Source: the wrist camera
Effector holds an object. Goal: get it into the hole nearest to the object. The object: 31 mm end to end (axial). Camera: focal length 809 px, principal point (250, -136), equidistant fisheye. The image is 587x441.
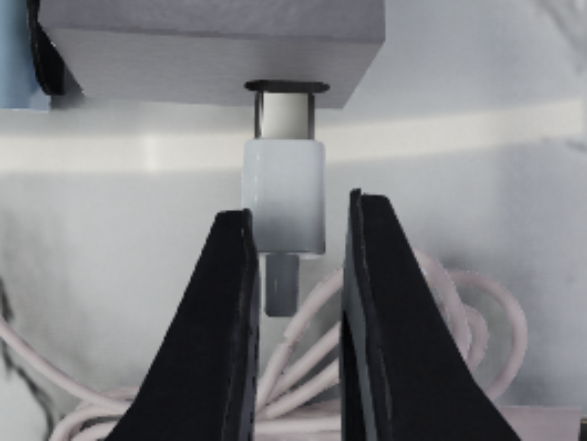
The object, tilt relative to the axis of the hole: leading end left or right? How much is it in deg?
0°

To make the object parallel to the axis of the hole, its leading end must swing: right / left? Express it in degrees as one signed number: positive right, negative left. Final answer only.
0

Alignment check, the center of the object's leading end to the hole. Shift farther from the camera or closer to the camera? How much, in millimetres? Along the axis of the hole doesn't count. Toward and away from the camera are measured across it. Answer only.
closer, 0.7 mm

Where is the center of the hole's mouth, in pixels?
(287, 87)

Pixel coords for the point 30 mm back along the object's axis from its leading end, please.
(281, 312)

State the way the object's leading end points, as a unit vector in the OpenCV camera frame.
[0.03, -0.81, 0.59]

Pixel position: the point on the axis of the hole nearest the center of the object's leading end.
(286, 93)

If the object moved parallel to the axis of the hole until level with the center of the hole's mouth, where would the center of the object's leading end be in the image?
(285, 88)

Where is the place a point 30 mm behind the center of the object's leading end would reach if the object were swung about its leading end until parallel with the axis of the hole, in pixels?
(279, 312)
